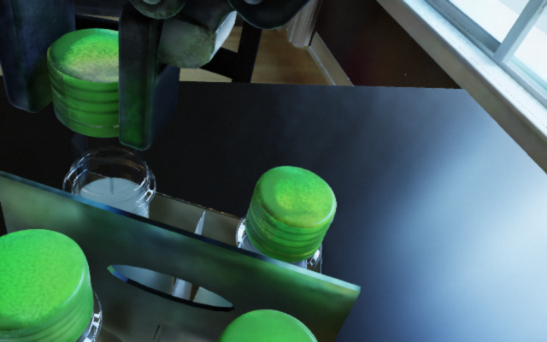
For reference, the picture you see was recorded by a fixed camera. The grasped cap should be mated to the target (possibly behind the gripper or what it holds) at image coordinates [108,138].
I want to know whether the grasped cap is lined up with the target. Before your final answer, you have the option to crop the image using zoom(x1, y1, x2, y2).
zoom(0, 40, 200, 240)
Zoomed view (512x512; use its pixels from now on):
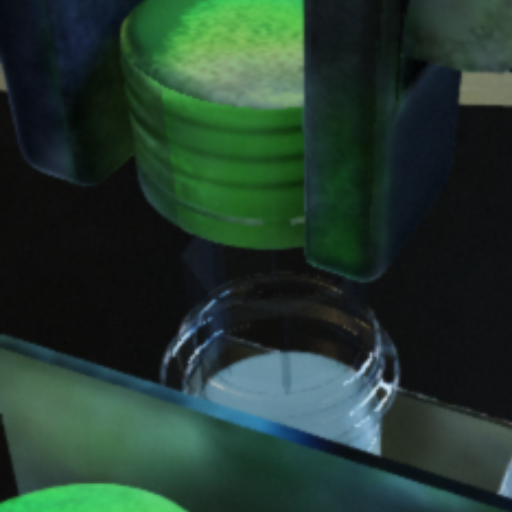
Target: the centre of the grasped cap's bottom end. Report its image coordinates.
(271, 173)
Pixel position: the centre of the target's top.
(277, 252)
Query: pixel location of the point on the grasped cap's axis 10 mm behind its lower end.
(265, 95)
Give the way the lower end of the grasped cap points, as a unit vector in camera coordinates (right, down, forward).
[-0.21, 0.70, 0.68]
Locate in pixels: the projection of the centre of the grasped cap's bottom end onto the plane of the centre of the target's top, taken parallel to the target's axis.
(276, 263)
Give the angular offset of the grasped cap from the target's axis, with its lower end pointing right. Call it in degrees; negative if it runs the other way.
+1
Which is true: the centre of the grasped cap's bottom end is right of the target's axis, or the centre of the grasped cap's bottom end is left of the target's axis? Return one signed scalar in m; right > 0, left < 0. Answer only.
-0.0003
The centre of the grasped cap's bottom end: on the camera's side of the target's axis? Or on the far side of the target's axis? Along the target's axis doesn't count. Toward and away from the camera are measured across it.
camera's side
